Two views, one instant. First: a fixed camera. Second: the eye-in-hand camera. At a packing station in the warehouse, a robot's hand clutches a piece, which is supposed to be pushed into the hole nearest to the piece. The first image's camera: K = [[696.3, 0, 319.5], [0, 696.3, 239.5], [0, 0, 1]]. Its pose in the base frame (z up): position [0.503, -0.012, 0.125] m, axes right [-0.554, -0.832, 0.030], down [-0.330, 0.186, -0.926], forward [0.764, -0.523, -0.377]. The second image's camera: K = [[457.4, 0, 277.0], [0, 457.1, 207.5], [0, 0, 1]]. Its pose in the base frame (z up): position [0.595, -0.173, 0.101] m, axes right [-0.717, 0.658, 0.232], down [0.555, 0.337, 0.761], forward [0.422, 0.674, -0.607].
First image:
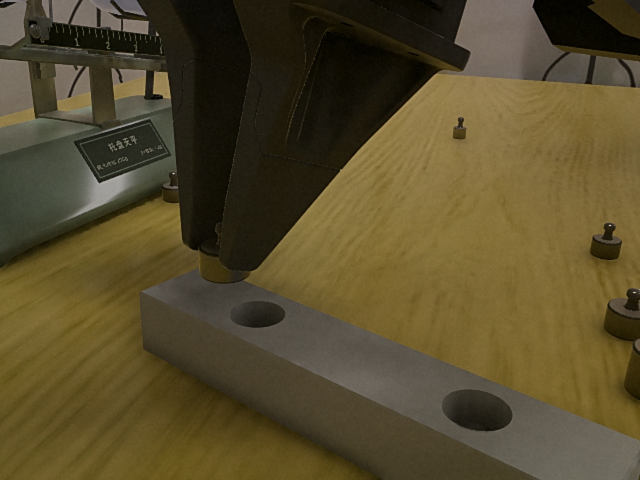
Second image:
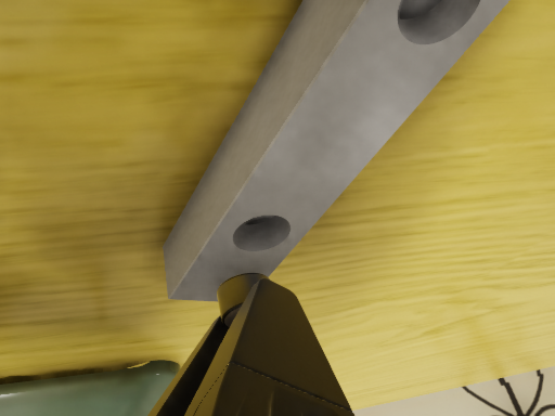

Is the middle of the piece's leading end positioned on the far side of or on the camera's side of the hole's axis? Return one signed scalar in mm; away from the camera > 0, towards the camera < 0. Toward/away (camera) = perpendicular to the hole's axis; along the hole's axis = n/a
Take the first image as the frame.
10

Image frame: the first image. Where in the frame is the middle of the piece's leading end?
[225, 273]

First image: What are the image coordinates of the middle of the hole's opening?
[257, 313]

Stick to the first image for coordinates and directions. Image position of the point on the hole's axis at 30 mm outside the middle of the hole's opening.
[257, 210]

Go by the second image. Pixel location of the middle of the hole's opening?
[261, 234]

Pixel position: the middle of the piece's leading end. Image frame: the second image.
[243, 286]

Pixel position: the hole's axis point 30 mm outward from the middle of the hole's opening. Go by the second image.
[290, 343]

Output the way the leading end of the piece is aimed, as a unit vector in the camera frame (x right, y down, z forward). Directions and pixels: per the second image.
[-0.24, -0.76, 0.61]

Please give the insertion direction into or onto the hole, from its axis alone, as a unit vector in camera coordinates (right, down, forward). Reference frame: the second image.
[-0.23, -0.76, 0.61]

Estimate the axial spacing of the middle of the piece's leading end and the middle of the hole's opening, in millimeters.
8 mm

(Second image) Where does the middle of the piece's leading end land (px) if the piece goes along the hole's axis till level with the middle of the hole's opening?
[238, 261]

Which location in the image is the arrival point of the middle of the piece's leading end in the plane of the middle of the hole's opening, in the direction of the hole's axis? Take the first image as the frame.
[226, 298]

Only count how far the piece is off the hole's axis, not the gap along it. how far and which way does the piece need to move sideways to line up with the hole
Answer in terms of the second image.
8 mm right
